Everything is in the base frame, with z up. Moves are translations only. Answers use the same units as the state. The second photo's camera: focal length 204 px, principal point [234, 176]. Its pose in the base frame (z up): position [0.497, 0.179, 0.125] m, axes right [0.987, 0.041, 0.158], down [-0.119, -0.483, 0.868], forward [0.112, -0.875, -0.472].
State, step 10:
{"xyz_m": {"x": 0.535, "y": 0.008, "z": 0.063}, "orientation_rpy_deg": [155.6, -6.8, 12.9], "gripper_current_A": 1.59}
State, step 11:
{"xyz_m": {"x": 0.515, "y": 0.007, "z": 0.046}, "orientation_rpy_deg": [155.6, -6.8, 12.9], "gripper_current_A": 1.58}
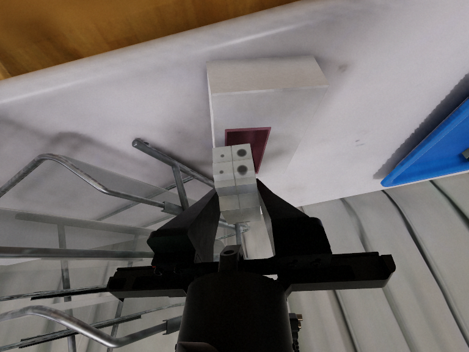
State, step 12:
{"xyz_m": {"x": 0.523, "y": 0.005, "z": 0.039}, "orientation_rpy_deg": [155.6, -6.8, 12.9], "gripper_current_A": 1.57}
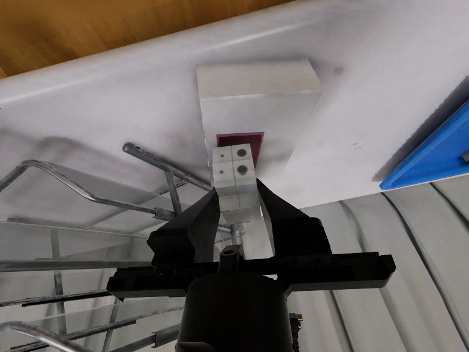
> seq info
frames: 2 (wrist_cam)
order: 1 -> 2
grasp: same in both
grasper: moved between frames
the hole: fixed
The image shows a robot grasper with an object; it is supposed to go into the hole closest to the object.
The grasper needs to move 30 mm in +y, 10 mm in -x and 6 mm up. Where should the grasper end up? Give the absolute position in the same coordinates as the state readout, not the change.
{"x": 0.513, "y": 0.035, "z": 0.045}

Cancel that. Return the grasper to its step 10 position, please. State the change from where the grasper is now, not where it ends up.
{"x": 0.012, "y": 0.003, "z": 0.024}
